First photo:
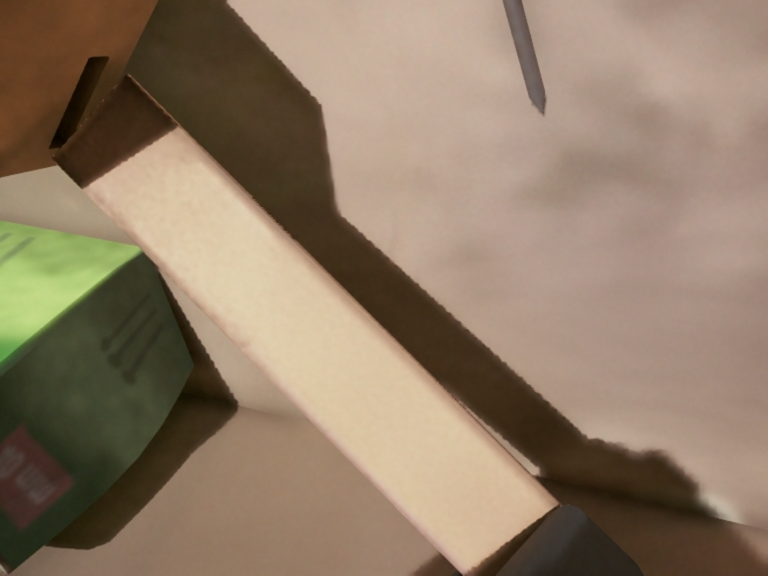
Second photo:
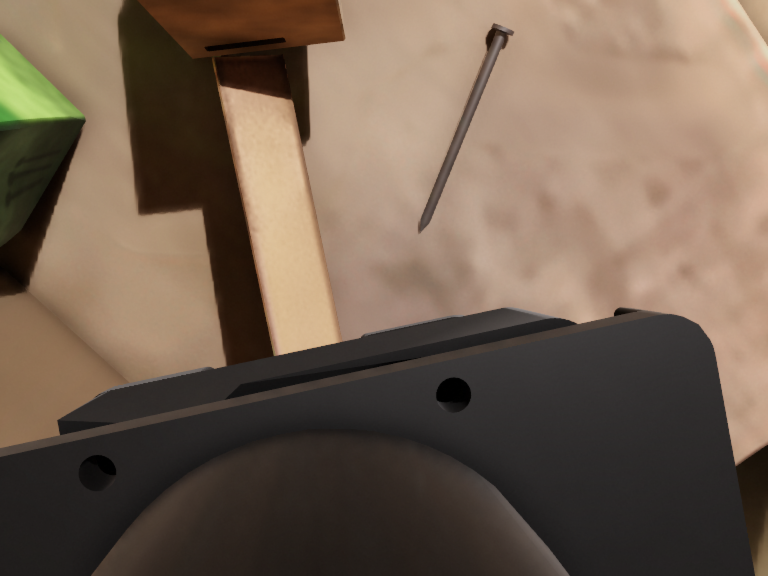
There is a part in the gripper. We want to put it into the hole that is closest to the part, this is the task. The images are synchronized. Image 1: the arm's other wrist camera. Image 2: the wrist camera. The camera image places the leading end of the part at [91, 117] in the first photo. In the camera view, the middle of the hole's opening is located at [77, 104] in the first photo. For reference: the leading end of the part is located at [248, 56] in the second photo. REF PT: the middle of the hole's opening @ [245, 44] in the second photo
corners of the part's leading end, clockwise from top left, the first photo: [126, 73], [132, 77], [58, 160], [50, 158]
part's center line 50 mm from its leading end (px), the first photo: [309, 336]
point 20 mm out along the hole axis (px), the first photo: [159, 198]
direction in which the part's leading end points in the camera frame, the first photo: [-0.71, -0.70, 0.04]
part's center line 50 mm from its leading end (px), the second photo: [288, 250]
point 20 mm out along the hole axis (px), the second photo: [254, 123]
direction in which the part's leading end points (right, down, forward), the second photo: [-0.20, -0.98, -0.02]
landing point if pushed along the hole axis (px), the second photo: [246, 44]
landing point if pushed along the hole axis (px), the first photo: [78, 103]

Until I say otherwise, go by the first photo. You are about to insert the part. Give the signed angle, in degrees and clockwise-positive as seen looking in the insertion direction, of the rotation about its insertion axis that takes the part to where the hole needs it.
-29°

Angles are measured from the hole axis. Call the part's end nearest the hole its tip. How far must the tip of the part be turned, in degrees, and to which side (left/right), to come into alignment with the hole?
3 degrees, right

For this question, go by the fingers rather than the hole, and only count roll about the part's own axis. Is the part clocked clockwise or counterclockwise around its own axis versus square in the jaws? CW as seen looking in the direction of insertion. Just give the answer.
clockwise

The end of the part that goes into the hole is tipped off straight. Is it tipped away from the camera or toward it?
away

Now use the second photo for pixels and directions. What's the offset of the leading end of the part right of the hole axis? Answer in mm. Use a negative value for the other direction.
0.4

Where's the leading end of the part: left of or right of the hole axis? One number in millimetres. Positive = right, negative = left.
0.4
